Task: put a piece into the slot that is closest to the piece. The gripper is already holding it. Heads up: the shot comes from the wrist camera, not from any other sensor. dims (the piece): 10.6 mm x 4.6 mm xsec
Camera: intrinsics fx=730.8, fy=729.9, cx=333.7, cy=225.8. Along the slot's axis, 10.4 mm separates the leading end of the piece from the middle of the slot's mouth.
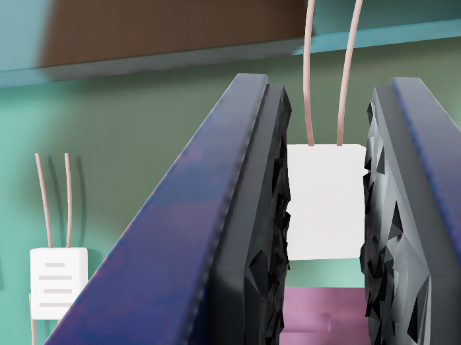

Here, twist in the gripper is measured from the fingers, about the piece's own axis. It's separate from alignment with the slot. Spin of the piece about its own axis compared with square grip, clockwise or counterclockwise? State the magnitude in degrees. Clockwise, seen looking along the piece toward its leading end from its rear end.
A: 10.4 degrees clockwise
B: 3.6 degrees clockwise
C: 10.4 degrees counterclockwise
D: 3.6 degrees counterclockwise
C
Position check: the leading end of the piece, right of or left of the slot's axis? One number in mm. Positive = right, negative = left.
4.6
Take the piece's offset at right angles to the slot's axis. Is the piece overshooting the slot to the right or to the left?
right
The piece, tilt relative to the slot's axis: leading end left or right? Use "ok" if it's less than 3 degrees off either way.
ok
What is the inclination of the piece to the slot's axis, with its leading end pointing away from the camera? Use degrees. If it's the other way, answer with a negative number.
-10.7
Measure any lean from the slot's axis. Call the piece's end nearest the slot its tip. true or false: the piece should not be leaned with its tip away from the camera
false
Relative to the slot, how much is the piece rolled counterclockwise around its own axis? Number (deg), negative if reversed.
11.9
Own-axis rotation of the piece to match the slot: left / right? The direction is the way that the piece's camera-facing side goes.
Left
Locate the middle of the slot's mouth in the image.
(289,322)
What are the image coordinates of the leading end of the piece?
(323,255)
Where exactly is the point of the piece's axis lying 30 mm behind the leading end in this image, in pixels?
(327,21)
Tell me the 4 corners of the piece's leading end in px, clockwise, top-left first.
(281,252), (358,249), (366,258), (286,261)
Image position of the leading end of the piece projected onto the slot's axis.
(288,254)
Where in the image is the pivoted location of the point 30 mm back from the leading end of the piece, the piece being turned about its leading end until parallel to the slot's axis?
(324,23)
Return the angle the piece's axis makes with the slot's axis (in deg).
10.8 degrees
